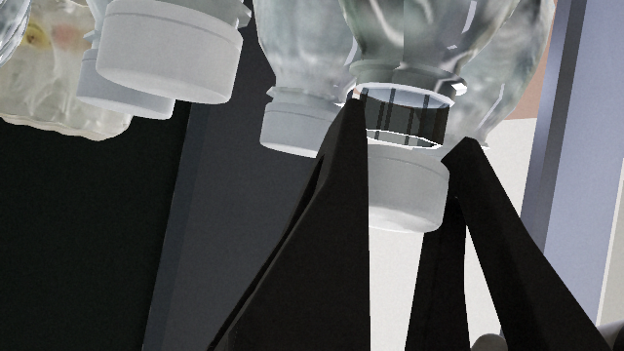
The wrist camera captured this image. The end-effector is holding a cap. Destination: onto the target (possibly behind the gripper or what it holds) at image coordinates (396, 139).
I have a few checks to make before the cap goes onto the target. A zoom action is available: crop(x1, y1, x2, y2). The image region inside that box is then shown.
crop(300, 80, 500, 280)
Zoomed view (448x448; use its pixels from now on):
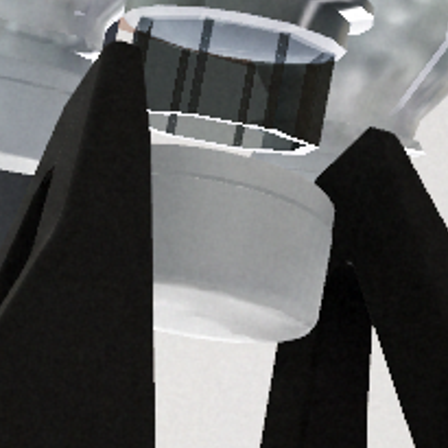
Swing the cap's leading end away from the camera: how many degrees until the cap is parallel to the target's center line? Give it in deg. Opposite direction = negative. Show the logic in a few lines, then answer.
If it were straight, the cap would be seen about 85° from end-on
It's seen about 72° from end-on
Its back end leans 85 - 72 = 13° nearer to the camera, so its leading end points further from the camera
Final answer: -13
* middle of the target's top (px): [215, 132]
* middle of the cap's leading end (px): [206, 188]
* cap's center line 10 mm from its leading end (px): [190, 274]
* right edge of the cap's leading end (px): [334, 211]
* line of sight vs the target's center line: 82°
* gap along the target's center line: 6.6 mm
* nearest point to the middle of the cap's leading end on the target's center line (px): [205, 189]
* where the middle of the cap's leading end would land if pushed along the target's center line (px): [216, 131]
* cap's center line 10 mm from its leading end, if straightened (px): [189, 276]
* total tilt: 12°
